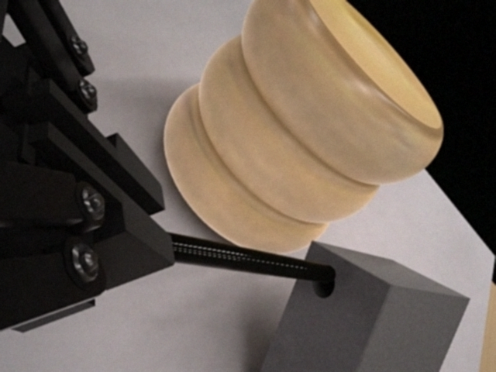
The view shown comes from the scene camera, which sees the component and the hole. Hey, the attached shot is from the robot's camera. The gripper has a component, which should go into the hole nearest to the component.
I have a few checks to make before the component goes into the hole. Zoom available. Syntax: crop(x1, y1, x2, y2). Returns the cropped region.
crop(260, 210, 380, 330)
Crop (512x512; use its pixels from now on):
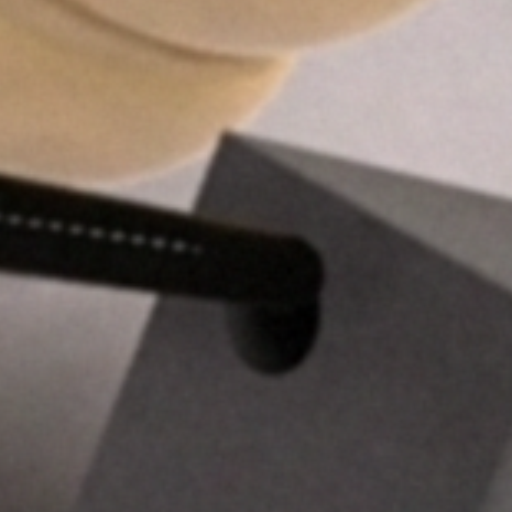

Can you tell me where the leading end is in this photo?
(310, 275)

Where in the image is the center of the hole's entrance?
(271, 313)

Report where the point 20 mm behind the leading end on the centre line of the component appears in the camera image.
(128, 245)

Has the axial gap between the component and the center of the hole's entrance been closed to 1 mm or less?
No

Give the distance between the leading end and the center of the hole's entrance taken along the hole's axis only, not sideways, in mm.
3.8

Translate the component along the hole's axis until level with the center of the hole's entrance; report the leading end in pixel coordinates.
(341, 281)

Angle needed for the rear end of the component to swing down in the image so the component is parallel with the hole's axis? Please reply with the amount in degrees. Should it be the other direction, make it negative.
-0.2

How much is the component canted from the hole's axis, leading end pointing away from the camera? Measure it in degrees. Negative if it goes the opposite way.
+0.7

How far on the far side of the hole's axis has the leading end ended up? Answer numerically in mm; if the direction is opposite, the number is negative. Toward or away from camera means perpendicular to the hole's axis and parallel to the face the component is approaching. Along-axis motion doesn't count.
-6.4

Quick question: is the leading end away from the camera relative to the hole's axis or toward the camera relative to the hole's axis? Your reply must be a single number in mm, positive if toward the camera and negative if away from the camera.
+6.4
